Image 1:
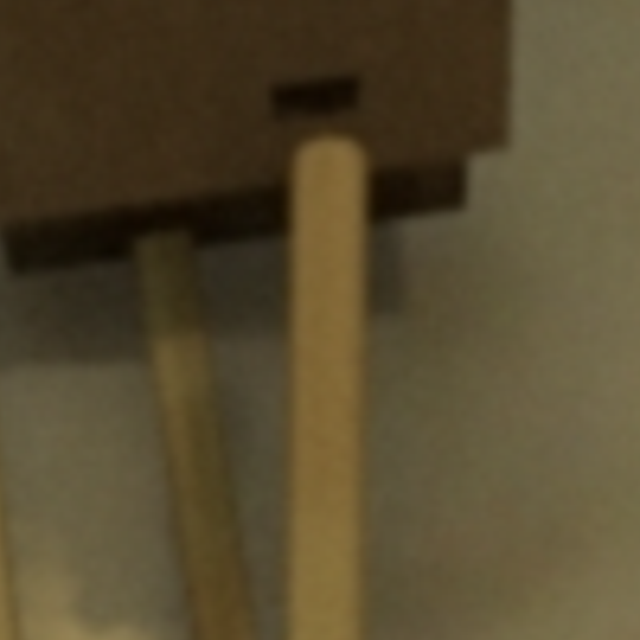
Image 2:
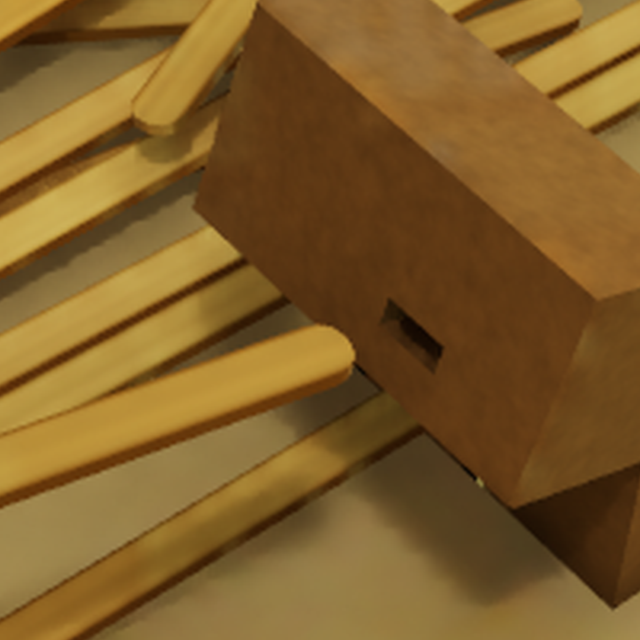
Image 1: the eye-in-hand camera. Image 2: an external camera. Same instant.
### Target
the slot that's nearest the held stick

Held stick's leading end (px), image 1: [330, 146]
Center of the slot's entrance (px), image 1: [315, 98]
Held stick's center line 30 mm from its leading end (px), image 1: [326, 543]
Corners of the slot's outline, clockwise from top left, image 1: [269, 86], [359, 73], [361, 110], [272, 123]
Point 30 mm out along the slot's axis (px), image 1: [373, 388]
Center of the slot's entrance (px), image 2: [411, 335]
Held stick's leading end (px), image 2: [347, 346]
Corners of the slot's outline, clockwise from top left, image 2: [389, 297], [444, 347], [433, 374], [379, 324]
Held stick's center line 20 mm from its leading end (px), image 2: [97, 435]
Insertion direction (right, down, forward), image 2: [0.71, -0.26, 0.66]
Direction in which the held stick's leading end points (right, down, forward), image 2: [0.84, -0.33, 0.42]
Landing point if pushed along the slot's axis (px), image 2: [417, 325]
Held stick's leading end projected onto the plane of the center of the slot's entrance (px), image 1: [317, 82]
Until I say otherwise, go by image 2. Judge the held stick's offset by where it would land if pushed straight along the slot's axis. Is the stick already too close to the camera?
Yes
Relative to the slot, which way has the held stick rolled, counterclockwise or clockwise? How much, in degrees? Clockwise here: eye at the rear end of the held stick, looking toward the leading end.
Clockwise, 2 deg
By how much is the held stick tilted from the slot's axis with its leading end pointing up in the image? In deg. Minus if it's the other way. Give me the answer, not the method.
3
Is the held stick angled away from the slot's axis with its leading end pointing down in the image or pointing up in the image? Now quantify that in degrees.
Up, 3 deg
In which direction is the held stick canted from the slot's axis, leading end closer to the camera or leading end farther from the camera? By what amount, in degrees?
Closer, 16 deg
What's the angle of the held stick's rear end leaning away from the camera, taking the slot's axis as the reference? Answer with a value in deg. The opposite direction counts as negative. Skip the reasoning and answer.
16
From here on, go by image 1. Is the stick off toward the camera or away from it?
toward
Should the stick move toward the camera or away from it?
away
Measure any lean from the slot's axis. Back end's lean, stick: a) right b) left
b
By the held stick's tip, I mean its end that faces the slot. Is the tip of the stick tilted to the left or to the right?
The tip is tilted to the right.
